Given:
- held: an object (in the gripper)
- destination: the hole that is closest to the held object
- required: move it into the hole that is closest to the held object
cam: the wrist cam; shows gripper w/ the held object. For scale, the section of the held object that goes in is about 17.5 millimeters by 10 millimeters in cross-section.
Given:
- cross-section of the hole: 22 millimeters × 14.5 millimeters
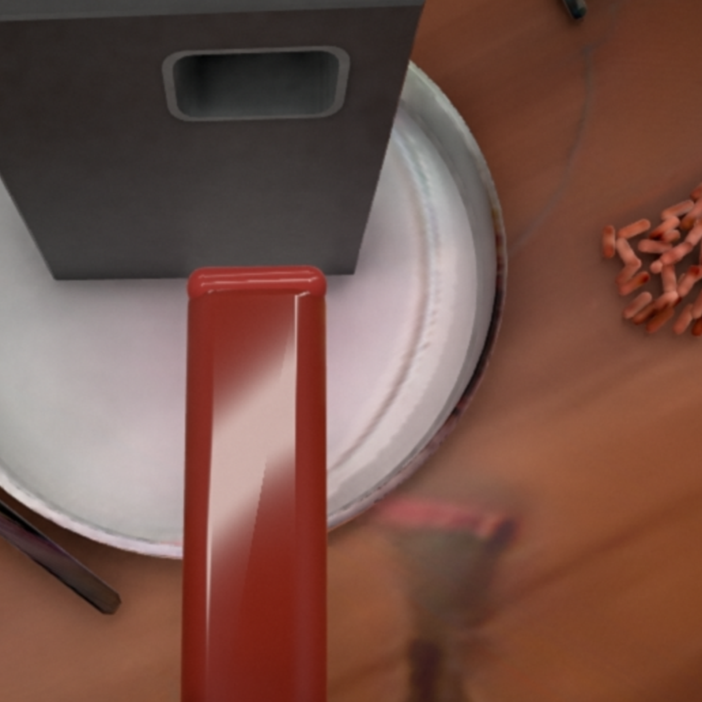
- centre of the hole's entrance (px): [255, 86]
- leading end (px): [256, 275]
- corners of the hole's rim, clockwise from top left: [170, 55], [341, 49], [332, 113], [178, 118]
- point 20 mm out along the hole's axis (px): [256, 222]
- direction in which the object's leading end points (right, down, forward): [0.02, -0.99, 0.14]
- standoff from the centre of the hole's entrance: 28.4 mm
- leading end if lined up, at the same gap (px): [256, 282]
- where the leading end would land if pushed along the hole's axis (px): [255, 75]
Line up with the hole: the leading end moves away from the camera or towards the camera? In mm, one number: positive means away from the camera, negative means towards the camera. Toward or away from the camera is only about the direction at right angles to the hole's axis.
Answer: 2.4
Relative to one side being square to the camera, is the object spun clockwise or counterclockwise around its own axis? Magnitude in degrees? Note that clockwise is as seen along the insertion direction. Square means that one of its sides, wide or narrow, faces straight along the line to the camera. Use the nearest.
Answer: counterclockwise, 1.2°
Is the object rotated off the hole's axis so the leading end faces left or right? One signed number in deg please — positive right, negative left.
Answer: 0.7
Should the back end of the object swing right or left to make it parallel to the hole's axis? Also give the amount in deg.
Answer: right, 0.7°
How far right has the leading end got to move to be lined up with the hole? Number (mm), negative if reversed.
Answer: 0.0
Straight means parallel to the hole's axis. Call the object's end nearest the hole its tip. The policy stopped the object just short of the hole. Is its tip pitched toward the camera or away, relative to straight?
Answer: Its tip is pitched toward the camera.
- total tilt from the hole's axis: 3.2°
